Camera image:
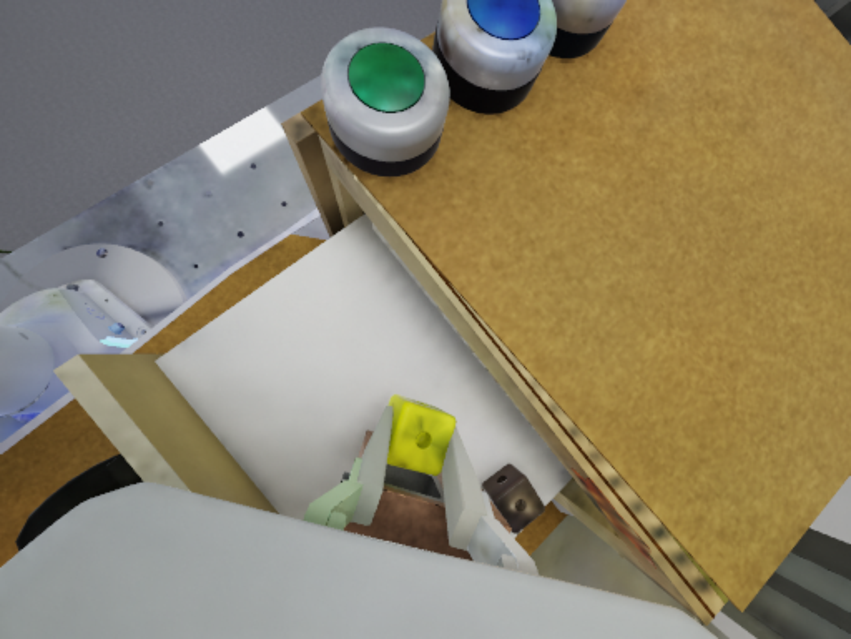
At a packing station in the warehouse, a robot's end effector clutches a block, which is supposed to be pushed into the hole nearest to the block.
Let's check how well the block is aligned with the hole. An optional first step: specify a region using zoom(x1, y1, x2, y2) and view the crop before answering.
zoom(330, 350, 500, 520)
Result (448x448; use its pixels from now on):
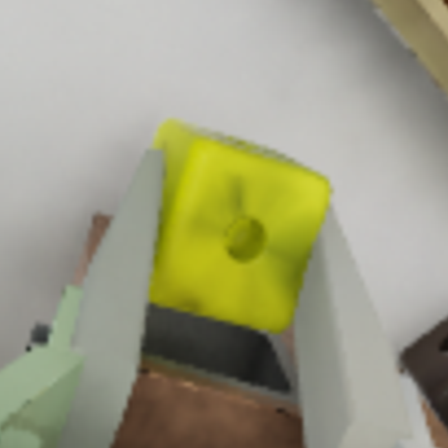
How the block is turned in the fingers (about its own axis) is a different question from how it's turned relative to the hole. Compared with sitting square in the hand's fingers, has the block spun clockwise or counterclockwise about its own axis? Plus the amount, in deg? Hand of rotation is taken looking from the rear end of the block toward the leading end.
counterclockwise, 12°
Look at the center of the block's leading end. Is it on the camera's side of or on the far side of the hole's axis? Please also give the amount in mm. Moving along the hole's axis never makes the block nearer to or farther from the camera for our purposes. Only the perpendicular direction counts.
Unclear from this view: probably between 15.0 mm to the camera's side and 2.0 mm to the camera's side. I'd look again from closer, or from another side.
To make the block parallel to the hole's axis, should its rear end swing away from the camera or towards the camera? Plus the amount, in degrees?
towards, 1°
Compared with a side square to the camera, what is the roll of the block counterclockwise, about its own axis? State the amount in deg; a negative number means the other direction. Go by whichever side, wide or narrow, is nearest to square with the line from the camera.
+22
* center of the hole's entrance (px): (205, 340)
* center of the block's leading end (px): (196, 294)
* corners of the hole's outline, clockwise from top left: (128, 292), (266, 333), (295, 396), (129, 348)
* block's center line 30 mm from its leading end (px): (238, 165)
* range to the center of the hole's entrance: 21.6 cm
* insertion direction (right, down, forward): [-0.31, 0.94, -0.16]
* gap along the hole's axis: 9.7 mm
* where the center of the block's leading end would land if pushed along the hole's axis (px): (182, 338)
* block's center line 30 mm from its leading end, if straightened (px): (237, 165)
